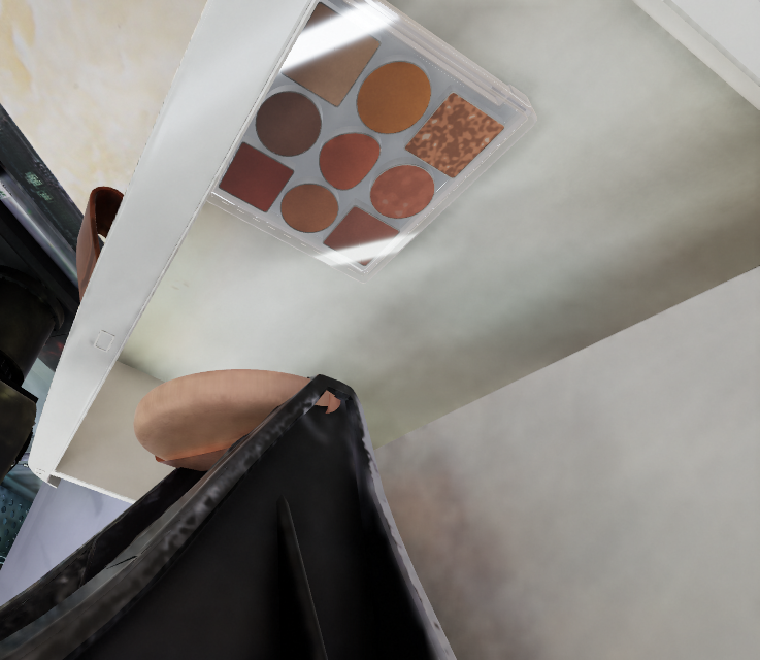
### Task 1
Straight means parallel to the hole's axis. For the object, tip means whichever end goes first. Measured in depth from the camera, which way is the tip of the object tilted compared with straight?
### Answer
Toward the camera
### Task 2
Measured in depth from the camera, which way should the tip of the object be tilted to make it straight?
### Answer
Away from the camera
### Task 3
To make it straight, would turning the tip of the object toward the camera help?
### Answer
No
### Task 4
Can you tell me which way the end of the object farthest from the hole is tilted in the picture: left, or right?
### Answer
Right
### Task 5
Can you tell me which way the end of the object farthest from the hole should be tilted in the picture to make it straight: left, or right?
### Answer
Left
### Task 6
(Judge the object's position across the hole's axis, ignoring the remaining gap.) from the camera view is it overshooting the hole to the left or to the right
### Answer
to the left
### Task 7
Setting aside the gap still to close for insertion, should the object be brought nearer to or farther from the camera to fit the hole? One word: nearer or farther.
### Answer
farther
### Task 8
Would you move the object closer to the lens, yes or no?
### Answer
No
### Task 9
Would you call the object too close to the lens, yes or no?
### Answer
Yes
